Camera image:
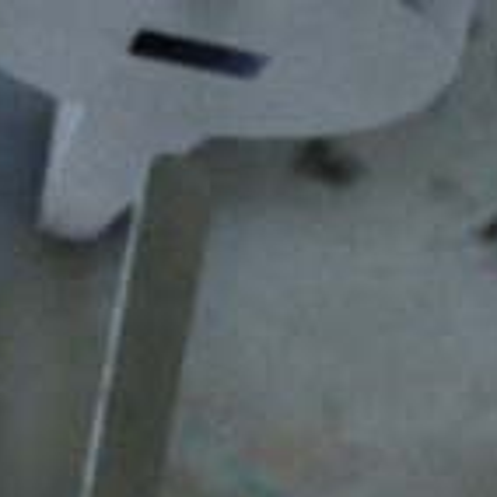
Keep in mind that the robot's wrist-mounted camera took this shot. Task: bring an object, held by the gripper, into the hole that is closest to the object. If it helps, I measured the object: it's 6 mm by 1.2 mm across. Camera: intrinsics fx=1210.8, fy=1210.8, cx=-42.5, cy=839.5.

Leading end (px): (182, 159)
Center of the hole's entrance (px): (197, 55)
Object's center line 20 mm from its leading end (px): (135, 415)
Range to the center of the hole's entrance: 10.8 cm
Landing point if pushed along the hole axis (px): (197, 80)
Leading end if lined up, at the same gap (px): (181, 138)
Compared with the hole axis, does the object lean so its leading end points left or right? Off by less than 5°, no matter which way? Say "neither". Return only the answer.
neither
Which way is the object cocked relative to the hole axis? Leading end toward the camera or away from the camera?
Away
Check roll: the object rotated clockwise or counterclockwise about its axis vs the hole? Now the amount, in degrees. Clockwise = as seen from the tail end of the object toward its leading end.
Clockwise, 8°
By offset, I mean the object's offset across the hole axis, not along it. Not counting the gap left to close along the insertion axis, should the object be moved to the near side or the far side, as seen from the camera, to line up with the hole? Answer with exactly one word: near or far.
near
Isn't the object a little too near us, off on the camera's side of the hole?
No
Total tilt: 10°
